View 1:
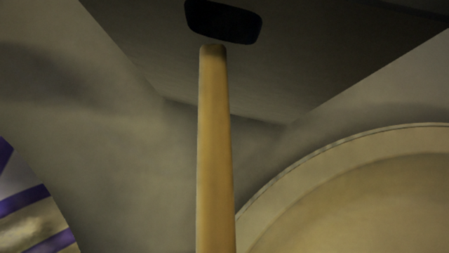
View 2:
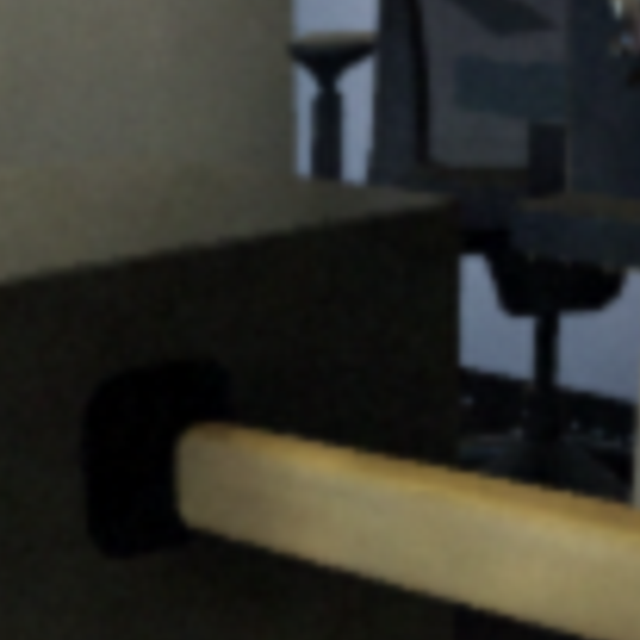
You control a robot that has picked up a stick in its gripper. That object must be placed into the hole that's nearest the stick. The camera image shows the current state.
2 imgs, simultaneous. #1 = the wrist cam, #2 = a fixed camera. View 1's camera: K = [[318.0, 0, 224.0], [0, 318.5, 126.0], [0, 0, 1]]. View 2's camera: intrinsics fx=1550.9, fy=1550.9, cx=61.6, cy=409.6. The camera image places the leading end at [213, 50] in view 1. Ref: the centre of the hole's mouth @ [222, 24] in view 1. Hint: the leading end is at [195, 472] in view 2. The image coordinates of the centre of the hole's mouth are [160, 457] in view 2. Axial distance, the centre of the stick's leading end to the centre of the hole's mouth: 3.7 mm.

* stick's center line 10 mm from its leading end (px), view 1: [214, 129]
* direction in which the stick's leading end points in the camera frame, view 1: [-0.02, -0.99, 0.12]
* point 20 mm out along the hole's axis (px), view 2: [423, 567]
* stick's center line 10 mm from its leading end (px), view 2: [357, 511]
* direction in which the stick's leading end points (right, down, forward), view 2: [-0.71, -0.16, 0.69]
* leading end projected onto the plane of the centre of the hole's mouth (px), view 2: [155, 455]
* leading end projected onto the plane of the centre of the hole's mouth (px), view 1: [219, 23]
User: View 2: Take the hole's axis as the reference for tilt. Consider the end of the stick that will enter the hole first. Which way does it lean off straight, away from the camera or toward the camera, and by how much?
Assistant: Toward the camera, 12.1°
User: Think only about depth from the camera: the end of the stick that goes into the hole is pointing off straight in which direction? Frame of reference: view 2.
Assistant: Toward the camera
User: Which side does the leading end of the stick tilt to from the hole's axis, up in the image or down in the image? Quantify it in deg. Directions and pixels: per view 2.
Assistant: 7.2 deg down
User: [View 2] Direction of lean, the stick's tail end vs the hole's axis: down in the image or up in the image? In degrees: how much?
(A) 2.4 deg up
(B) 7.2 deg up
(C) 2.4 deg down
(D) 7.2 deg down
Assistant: B
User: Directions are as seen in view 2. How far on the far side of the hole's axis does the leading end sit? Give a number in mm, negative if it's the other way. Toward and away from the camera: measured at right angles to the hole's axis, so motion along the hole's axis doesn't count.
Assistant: -0.4
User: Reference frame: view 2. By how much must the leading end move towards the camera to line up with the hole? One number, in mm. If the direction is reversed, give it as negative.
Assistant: -0.4
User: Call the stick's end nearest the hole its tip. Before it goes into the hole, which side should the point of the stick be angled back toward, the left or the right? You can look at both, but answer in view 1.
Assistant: It should be angled back toward the right.
